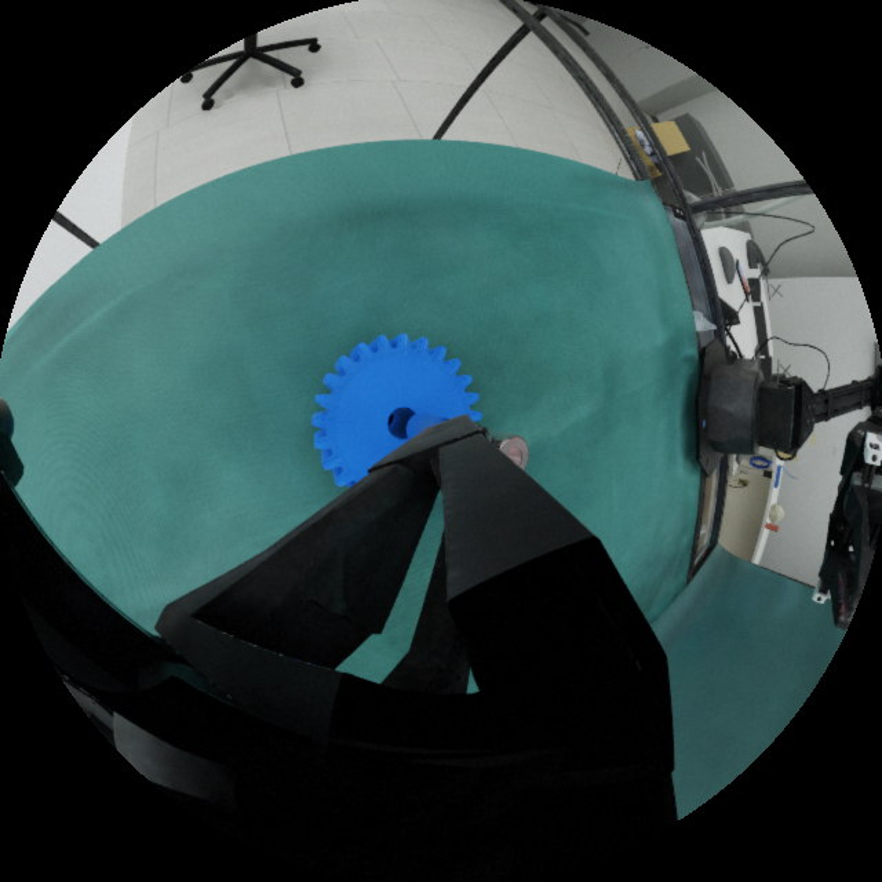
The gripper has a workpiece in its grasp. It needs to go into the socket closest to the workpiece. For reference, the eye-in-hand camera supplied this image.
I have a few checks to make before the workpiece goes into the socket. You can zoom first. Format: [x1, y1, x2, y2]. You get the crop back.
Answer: [340, 340, 480, 480]
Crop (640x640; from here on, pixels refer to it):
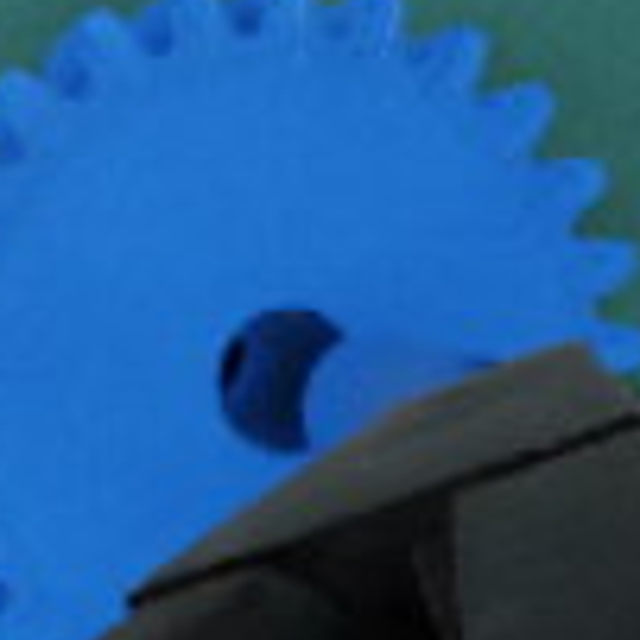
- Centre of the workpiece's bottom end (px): [365, 404]
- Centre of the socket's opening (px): [291, 382]
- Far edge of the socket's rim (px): [353, 403]
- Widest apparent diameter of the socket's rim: 140 px
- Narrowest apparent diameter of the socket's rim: 131 px
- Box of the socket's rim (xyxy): [223, 313, 356, 451]
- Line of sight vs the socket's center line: 17°
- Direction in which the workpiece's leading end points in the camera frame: [-0.53, -0.19, 0.83]
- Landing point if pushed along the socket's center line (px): [291, 380]
